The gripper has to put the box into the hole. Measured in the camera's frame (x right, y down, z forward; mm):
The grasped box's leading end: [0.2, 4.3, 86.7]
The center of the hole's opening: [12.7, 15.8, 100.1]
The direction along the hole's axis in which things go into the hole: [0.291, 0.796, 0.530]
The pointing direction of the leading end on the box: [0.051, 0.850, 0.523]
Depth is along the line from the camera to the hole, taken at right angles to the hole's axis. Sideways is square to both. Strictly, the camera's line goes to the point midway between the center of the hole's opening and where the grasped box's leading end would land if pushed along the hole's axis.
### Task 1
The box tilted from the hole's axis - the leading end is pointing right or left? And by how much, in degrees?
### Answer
14° left
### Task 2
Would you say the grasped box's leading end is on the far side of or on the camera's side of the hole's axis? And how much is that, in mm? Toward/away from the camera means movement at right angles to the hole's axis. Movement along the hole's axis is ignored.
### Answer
3.7 mm to the camera's side
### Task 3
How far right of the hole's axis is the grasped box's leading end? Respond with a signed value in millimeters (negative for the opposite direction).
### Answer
-7.7
